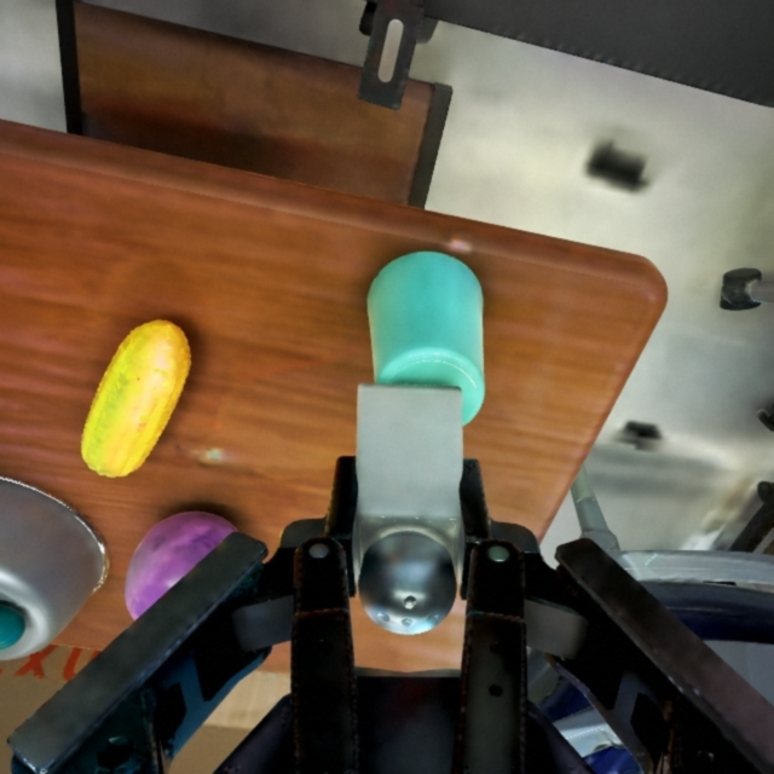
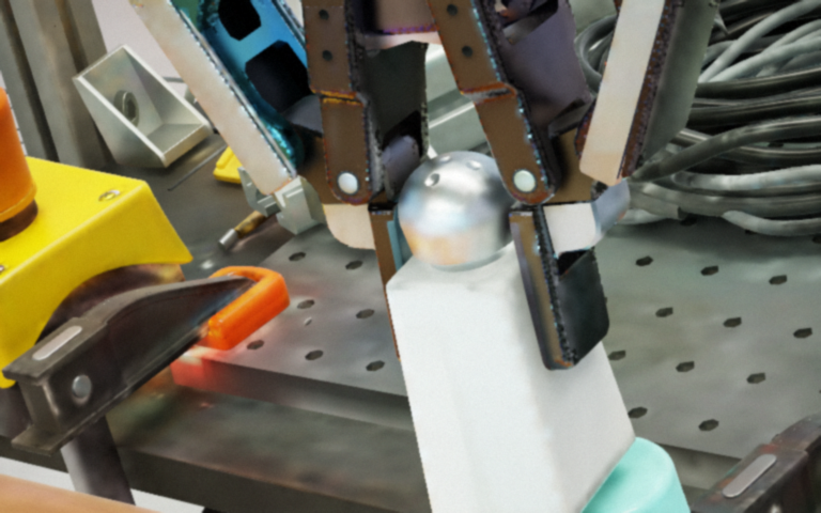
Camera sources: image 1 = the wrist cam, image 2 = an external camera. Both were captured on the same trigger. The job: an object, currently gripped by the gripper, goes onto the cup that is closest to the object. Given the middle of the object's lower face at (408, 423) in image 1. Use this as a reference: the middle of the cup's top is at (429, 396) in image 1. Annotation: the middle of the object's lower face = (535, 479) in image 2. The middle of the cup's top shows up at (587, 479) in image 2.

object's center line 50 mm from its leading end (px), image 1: (407, 532)
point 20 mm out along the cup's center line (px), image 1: (432, 433)
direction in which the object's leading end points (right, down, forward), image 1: [0.03, -0.57, 0.82]
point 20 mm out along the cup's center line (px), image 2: (565, 402)
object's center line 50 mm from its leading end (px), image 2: (480, 281)
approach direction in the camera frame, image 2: [0.25, 0.86, 0.45]
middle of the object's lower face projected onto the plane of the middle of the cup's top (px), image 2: (541, 498)
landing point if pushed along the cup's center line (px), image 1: (407, 414)
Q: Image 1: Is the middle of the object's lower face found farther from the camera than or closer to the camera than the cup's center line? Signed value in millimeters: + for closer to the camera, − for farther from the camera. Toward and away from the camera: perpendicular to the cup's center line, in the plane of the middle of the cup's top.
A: -7.8
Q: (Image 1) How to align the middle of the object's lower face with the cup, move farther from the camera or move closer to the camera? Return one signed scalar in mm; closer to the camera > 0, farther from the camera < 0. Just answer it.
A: 7.8
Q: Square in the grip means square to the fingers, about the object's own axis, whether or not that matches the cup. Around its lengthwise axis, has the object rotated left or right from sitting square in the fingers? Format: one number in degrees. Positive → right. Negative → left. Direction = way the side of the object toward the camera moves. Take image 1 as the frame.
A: 2
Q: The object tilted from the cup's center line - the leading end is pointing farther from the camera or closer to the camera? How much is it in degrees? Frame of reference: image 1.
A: farther, 1 degree
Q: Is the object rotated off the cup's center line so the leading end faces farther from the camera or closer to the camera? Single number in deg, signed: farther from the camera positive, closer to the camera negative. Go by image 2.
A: -1
